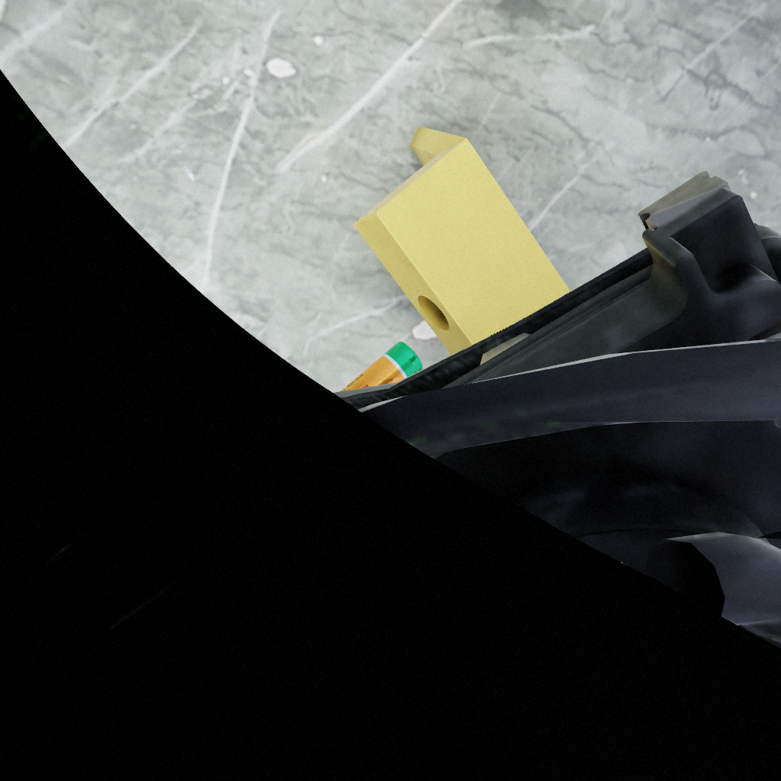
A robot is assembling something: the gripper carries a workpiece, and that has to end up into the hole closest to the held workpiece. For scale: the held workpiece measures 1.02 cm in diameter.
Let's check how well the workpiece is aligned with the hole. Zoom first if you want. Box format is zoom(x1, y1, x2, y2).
zoom(360, 220, 540, 400)
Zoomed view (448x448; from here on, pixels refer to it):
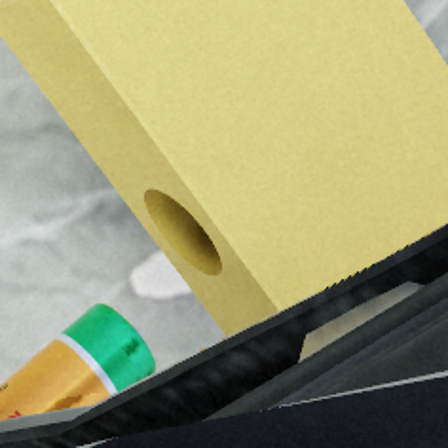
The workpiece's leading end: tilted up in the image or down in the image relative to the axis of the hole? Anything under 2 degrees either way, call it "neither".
neither
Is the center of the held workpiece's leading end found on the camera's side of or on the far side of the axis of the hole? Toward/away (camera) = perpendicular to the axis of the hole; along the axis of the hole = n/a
Camera's side
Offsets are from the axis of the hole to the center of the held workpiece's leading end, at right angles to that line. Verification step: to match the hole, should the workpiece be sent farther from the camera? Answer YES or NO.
YES
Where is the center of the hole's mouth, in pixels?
(182, 232)
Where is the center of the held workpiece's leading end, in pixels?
(134, 329)
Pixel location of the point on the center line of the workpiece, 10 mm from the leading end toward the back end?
(67, 387)
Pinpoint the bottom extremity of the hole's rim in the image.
(219, 274)
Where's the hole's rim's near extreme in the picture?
(196, 220)
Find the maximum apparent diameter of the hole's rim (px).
111
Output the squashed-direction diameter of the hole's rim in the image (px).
36
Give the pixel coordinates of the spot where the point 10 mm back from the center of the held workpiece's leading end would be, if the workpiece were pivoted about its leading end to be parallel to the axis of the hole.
(68, 388)
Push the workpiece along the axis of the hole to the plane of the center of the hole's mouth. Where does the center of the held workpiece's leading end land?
(239, 236)
